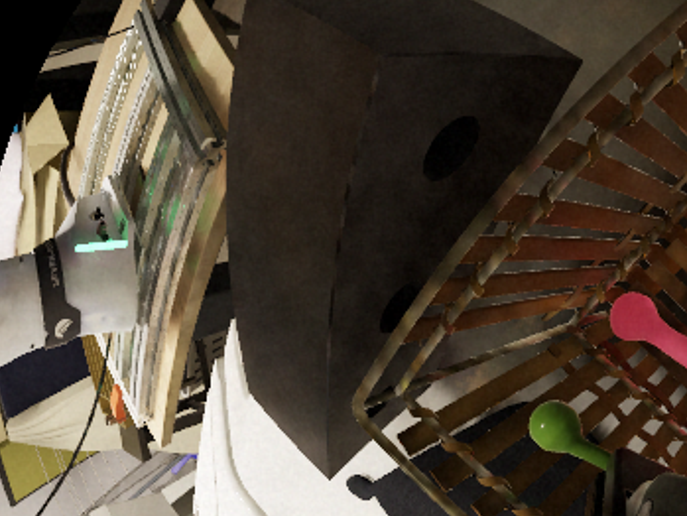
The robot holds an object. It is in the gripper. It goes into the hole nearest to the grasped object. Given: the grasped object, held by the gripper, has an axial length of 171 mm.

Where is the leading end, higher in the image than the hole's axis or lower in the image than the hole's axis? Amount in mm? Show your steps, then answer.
Leading end at [535, 409], hole at [401, 307]
Gap along the axis ≈ 54.5 mm
Pushed straight in, it lands at [402, 297]
Its miss has a component of 8.4 px up in the image
Scale that way ≈ 3.18 px/mm
Offset = 8.4 / 3.18 = 2.6 mm
Final answer: 2.6 mm higher
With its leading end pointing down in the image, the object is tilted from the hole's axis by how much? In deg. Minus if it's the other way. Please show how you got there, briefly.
Leading end at [535, 409]
20 mm back along its center line: [587, 453]
If it were straight, that would be at [588, 451]
The difference has a component of 1.8 px down in the image
At about 3.36 px/mm, that's 1.8 / 3.36 = 0.5 mm
Its back end leans asin(0.5 / 20) = 1° that way, so its leading end points up in the image
Final answer: -1
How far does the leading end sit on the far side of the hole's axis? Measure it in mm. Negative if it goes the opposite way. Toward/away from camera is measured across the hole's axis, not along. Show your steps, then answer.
Leading end at [535, 409], hole at [401, 307]
Gap along the axis ≈ 54.5 mm
Pushed straight in, it lands at [402, 297]
Its miss has a component of 5.9 px towards the camera
Scale that way ≈ 1.23 px/mm
Offset = 5.9 / 1.23 = 4.8 mm
Final answer: -4.8
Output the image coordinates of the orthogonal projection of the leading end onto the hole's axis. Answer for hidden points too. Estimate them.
[530, 417]
